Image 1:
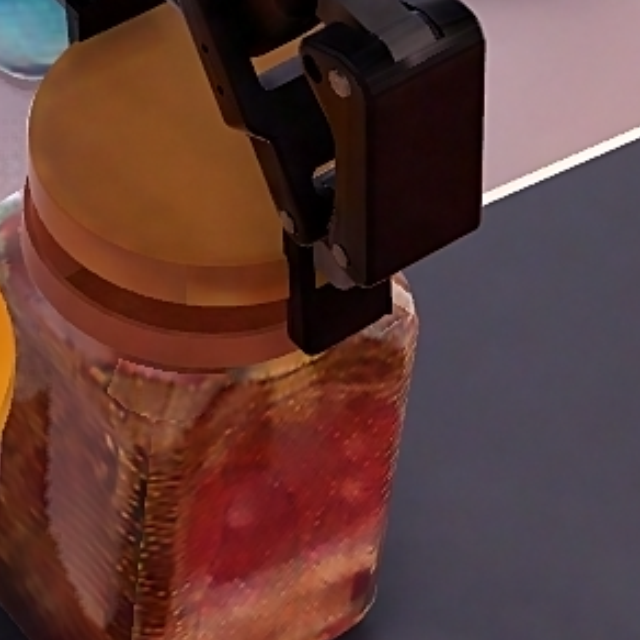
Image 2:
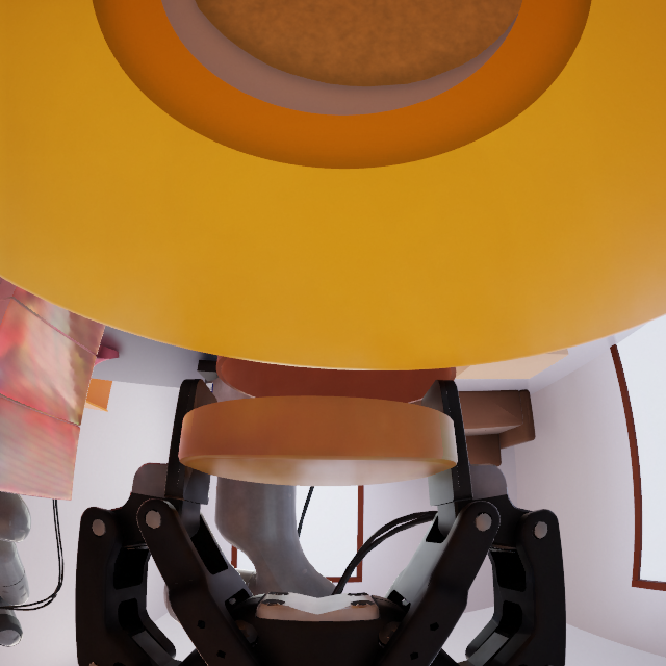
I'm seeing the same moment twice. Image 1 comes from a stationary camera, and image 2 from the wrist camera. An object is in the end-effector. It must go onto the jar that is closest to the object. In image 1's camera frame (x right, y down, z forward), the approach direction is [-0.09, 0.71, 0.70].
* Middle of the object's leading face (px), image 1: (220, 164)
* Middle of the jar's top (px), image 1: (200, 209)
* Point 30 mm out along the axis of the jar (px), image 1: (211, 104)
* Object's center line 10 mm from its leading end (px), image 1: (220, 129)
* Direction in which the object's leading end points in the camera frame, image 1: [-0.01, 0.69, 0.72]
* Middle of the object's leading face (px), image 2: (318, 439)
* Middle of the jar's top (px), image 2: (335, 385)
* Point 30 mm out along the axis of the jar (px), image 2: (333, 482)
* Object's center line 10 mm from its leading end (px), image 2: (318, 472)
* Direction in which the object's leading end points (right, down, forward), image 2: [-0.01, -0.86, 0.51]
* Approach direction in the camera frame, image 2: [0.02, -0.90, 0.44]
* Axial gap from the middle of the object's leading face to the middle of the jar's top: 17 mm
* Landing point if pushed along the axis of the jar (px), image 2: (320, 384)
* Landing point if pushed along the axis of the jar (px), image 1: (214, 224)
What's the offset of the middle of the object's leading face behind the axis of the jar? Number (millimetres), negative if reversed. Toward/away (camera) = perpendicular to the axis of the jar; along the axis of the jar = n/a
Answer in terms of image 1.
-4
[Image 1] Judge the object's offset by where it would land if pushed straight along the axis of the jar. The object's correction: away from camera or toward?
Away from the camera.
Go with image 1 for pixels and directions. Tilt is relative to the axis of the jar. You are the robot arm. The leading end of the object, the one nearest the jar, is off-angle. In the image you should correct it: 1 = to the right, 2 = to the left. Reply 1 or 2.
2
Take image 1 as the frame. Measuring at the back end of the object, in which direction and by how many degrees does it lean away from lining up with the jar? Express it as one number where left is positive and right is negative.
+5°
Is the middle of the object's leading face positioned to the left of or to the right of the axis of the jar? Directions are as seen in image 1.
Right
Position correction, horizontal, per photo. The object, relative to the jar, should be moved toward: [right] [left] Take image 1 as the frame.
Left
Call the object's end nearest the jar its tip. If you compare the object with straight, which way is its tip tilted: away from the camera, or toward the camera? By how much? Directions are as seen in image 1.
Away from the camera, 2 degrees
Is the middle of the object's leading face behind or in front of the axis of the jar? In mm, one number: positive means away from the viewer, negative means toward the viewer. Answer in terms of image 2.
0
